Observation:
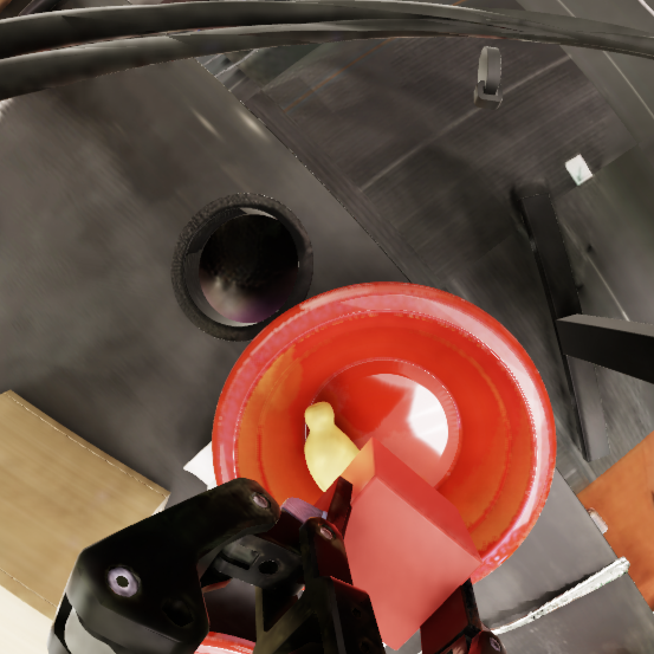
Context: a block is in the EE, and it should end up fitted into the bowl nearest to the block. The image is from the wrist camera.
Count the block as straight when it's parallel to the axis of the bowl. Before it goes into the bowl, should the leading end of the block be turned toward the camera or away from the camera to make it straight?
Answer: toward
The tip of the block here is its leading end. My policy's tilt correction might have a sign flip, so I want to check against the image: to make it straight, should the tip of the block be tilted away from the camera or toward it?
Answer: The tip should be tilted toward the camera.
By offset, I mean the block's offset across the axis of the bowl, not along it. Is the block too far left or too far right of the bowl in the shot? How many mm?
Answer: Left, 3.5 mm
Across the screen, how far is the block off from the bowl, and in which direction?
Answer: 3.5 mm to the left
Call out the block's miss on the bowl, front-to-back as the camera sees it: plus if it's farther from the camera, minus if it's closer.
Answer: +5.1 mm
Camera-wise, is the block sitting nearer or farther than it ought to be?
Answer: farther
